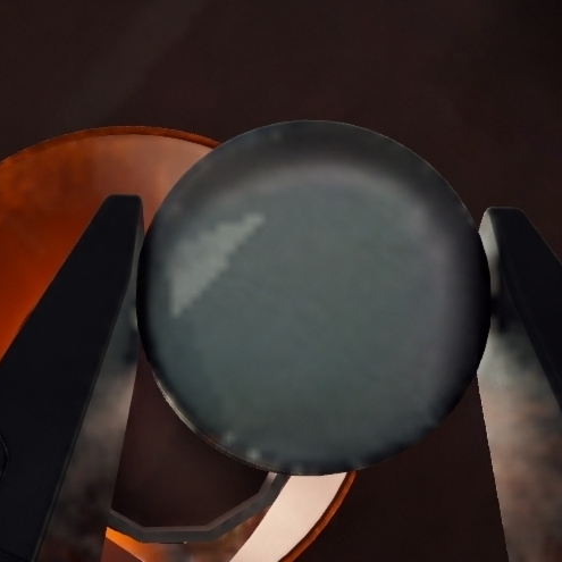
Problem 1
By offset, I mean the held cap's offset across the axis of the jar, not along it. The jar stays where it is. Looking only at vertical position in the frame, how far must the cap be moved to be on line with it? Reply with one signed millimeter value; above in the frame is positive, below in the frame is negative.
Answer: -12.4 mm
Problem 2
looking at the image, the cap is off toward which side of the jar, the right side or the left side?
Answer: the right side
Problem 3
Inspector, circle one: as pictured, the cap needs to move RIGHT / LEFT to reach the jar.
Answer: Left
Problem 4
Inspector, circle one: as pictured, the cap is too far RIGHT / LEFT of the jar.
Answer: Right
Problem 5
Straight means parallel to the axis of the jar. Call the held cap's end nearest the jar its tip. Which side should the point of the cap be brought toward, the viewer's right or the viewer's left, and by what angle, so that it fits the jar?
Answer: The viewer's left, 4°
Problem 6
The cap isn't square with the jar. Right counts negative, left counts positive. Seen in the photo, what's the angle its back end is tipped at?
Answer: 4°
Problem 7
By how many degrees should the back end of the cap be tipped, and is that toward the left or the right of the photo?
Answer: 4°, toward the right.
